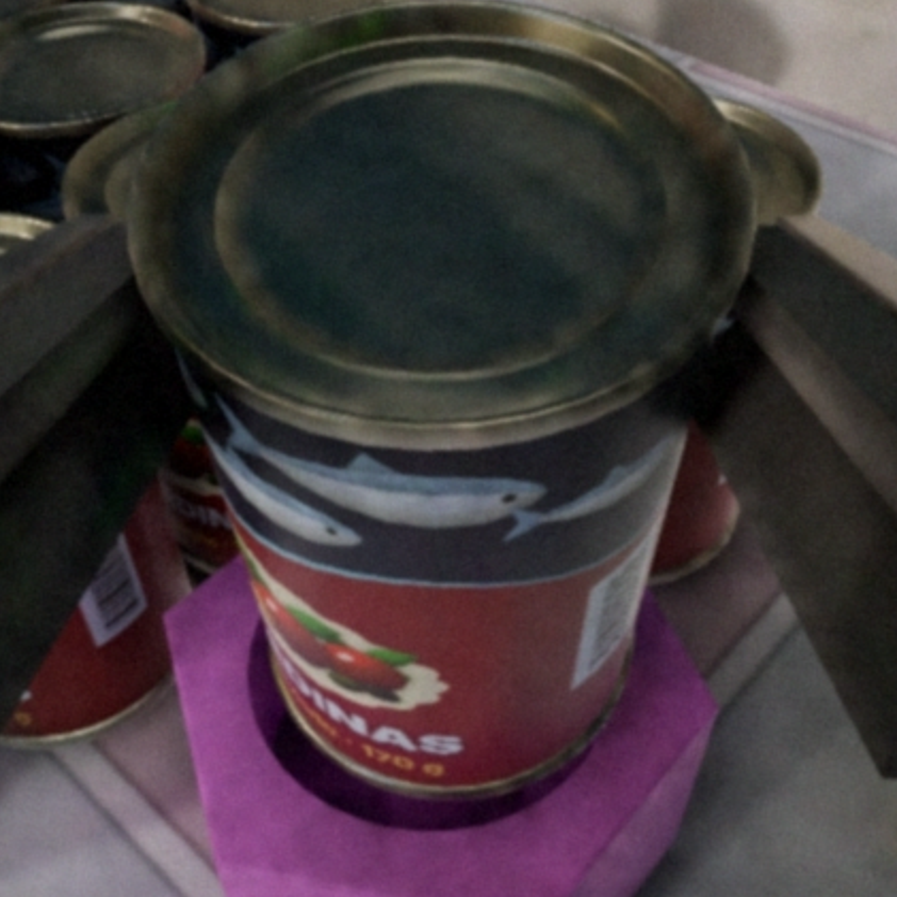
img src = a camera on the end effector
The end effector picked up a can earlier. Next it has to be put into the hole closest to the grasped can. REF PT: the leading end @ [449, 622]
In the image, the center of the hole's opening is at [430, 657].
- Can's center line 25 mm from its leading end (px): [447, 539]
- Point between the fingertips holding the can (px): [443, 303]
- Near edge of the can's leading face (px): [451, 803]
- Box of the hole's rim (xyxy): [248, 518, 613, 831]
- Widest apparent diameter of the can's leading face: 362 px
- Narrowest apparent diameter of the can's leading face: 329 px
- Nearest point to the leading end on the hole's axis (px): [429, 622]
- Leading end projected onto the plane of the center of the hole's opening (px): [449, 657]

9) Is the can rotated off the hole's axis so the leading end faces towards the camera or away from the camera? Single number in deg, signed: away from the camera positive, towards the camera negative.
10

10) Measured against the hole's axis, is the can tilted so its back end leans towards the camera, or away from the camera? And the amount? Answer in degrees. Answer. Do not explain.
10° towards

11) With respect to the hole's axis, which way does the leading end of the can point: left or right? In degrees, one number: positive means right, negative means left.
1

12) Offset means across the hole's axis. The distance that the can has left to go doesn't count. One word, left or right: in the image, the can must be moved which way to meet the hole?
left

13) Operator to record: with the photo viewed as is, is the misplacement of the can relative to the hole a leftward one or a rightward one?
Rightward
